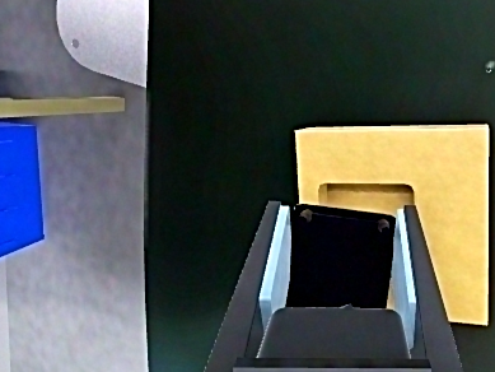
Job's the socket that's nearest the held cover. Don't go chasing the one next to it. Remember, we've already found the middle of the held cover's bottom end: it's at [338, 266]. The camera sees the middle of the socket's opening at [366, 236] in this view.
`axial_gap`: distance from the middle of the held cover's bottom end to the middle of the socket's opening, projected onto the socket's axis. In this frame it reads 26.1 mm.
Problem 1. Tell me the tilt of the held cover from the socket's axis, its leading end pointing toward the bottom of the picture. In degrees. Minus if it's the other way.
9.8

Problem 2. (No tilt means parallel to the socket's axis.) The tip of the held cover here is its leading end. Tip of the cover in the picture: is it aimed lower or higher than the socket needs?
lower

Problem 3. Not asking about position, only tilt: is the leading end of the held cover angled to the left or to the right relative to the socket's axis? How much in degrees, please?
left, 16.3 degrees

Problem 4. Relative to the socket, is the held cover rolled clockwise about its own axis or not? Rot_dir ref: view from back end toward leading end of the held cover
yes

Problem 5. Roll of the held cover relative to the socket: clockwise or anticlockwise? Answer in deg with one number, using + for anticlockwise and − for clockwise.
-8.9

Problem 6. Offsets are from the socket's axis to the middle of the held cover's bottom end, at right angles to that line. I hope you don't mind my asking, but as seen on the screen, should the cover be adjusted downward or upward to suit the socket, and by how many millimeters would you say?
Upward, 3.1 mm

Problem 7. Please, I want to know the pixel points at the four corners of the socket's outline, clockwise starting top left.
[317, 182], [414, 184], [416, 291], [323, 283]

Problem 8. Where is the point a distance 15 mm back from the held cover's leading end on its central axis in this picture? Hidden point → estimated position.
[337, 277]

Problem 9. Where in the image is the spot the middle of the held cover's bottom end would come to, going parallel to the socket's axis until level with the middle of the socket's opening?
[357, 242]
